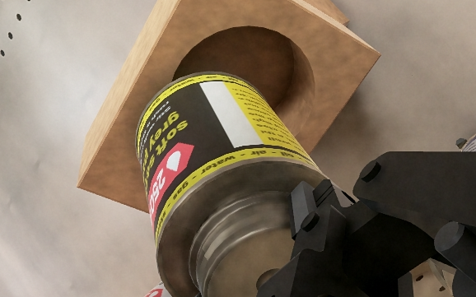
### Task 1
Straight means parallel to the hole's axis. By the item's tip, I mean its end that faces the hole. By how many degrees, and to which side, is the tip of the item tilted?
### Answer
5° to the left

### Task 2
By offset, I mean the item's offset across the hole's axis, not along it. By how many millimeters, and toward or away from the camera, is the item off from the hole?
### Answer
9.4 mm away from the camera.

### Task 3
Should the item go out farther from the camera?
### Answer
No

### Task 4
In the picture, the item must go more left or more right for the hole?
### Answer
More right

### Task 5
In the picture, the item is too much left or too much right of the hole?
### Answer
Too much left

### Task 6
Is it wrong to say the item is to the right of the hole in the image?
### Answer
Yes
